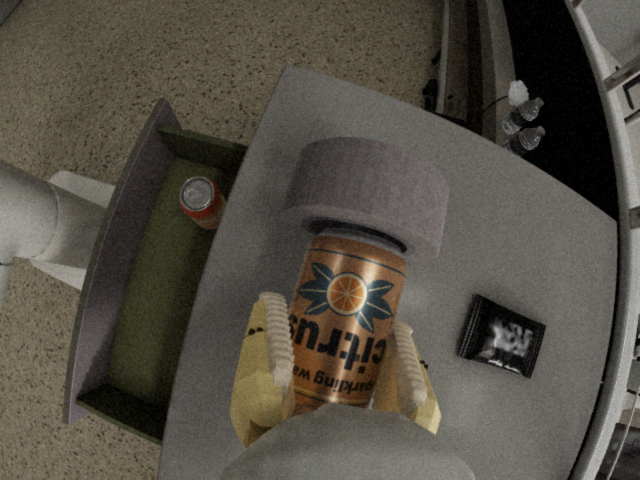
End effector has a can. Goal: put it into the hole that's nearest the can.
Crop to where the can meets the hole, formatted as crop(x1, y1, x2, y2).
crop(190, 180, 490, 480)
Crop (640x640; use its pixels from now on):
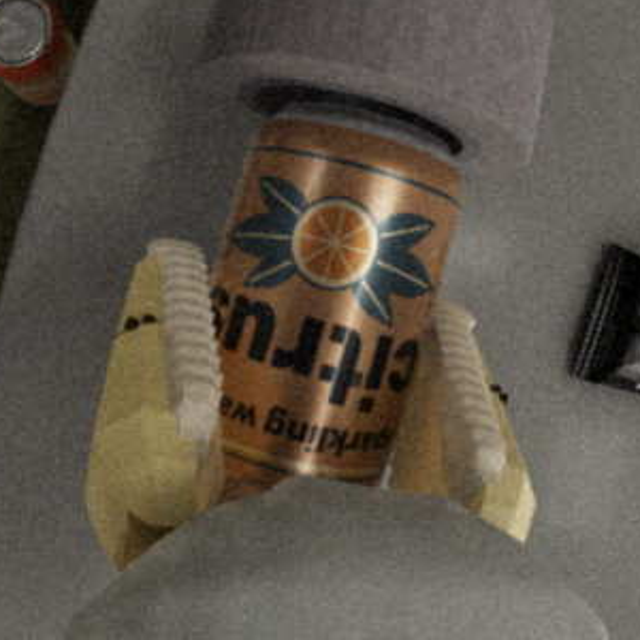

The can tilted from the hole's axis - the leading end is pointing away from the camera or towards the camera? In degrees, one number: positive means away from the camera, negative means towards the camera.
0

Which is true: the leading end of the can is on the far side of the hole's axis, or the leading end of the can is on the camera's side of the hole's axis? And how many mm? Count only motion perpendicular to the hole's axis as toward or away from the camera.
Can't tell exactly from this view: somewhere between 8 mm to the camera's side and 5 mm to the far side. I'd look again from closer, or from another side.

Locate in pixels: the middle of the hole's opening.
(357, 125)

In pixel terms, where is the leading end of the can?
(366, 132)

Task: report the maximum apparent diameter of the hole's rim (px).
214

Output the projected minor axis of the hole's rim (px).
51

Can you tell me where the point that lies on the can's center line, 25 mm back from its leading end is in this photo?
(345, 212)

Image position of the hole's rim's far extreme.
(352, 147)

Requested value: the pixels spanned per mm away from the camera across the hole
0.8

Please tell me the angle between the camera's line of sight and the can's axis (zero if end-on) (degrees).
77

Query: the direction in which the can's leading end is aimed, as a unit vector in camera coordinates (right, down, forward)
[0.27, -0.94, 0.19]

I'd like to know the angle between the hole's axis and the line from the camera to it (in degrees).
76

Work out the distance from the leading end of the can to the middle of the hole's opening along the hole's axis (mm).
2

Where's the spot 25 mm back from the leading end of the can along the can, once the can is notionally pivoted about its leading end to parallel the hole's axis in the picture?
(345, 212)
